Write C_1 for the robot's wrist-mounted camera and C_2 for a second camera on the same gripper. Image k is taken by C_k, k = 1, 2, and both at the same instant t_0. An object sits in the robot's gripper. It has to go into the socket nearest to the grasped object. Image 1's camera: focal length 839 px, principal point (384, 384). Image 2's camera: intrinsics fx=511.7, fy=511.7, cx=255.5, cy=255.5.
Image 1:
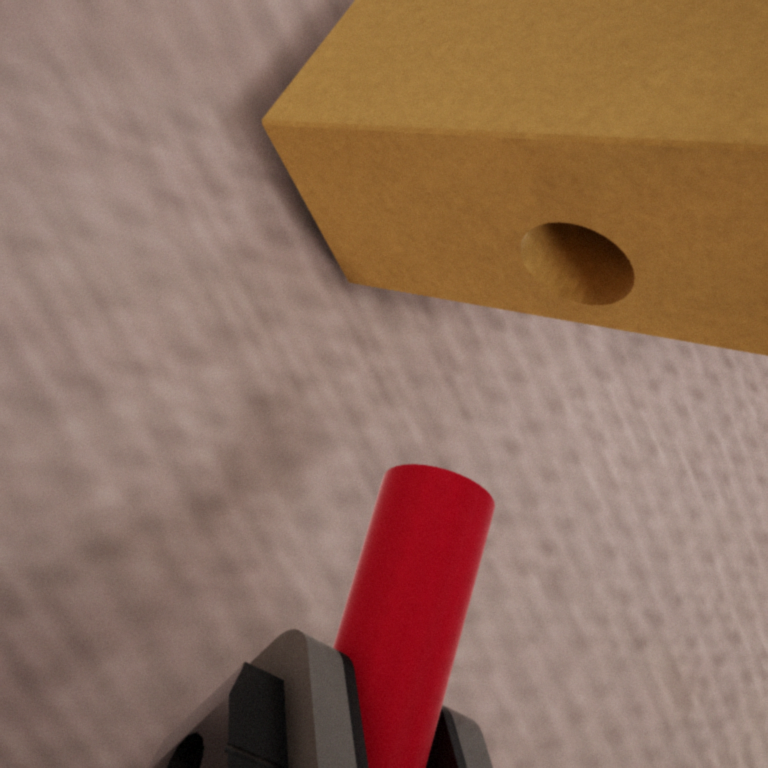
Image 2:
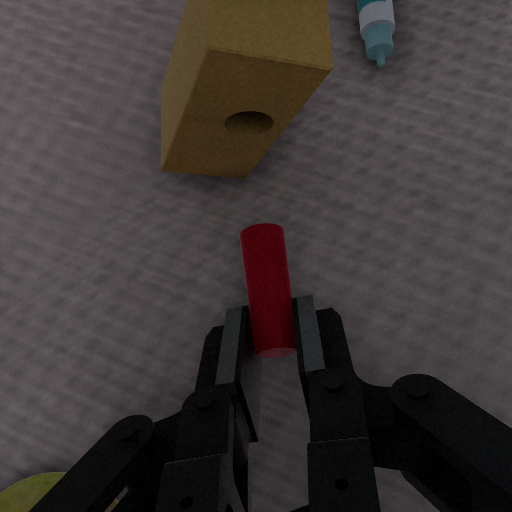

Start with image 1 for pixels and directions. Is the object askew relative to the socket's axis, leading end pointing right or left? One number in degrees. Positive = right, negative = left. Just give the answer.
-10.4
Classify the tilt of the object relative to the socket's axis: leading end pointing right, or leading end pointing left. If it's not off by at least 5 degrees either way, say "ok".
left
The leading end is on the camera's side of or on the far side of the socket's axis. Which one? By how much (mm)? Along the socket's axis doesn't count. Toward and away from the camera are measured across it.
far side, 6.9 mm
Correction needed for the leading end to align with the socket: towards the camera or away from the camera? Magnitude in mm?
towards, 6.9 mm
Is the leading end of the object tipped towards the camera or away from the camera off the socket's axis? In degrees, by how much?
away, 5.3 degrees
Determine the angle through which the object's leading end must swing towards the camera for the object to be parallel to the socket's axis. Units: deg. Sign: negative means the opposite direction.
5.3
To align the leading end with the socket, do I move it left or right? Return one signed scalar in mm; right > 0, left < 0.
2.7
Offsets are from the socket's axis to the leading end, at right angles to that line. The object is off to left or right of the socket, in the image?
Left
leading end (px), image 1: (438, 493)
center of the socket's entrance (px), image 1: (575, 265)
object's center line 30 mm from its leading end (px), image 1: (372, 729)
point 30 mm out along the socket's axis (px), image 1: (489, 440)
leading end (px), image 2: (261, 234)
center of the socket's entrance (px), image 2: (248, 123)
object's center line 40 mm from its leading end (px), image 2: (276, 351)
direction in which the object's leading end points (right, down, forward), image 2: [-0.11, -0.90, 0.42]
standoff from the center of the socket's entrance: 37.0 mm
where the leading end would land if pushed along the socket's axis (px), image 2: (257, 133)
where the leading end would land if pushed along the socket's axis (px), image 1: (545, 283)
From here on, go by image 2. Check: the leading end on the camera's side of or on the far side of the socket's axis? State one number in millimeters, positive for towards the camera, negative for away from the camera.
-6.9
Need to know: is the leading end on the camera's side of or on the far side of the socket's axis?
far side
